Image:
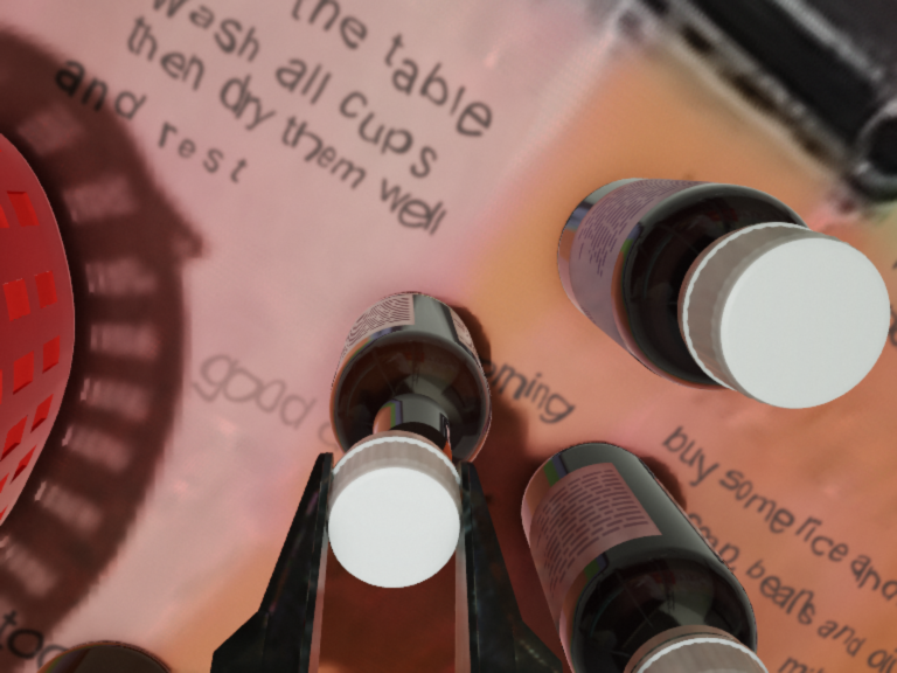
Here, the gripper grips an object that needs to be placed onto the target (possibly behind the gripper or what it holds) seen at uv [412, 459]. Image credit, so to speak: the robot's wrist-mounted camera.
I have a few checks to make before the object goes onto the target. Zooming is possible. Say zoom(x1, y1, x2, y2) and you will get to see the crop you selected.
zoom(330, 380, 560, 610)
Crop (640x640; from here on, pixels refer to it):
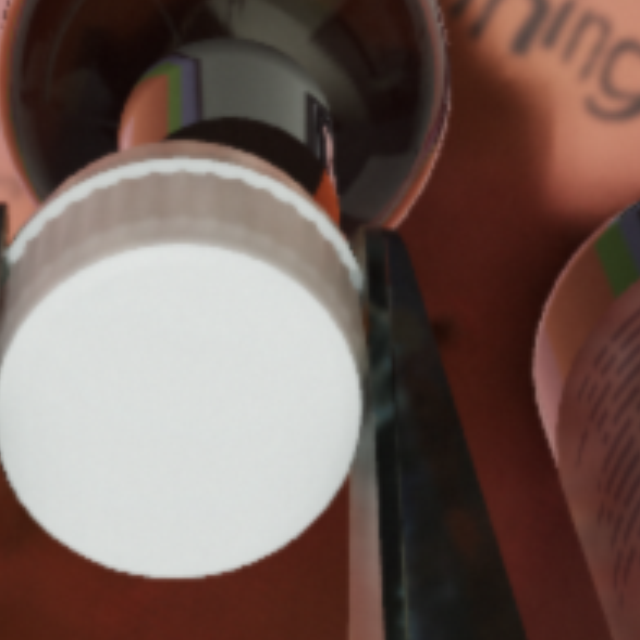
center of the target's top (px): (229, 221)
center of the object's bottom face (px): (179, 299)
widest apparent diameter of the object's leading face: 348 px
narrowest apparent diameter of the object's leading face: 319 px
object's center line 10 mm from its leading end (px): (178, 372)
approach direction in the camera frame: [-0.06, -0.22, 0.97]
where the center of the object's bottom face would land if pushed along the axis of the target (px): (180, 244)
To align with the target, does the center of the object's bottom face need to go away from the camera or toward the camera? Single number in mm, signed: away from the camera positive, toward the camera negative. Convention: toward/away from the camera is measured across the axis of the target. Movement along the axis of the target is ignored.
-2
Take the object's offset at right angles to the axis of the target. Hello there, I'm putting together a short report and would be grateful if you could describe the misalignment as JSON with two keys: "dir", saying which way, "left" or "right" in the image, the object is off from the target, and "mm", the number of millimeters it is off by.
{"dir": "left", "mm": 3}
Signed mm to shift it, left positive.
-3 mm
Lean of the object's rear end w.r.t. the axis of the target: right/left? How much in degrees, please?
0°
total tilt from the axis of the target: 1°
